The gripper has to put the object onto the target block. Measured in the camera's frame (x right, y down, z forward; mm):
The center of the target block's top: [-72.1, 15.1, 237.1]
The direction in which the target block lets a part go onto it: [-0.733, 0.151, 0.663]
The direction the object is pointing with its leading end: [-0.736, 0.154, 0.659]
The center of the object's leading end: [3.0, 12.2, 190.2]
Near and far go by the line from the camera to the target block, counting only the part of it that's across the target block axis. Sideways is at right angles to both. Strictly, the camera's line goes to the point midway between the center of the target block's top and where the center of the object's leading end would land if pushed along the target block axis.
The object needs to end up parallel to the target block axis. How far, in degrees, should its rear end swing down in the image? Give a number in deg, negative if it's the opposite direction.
0
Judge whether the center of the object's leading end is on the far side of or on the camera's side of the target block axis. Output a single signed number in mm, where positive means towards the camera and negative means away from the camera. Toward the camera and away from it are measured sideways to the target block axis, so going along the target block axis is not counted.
-14.7
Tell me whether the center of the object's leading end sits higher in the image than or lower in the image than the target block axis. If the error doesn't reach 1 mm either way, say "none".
lower
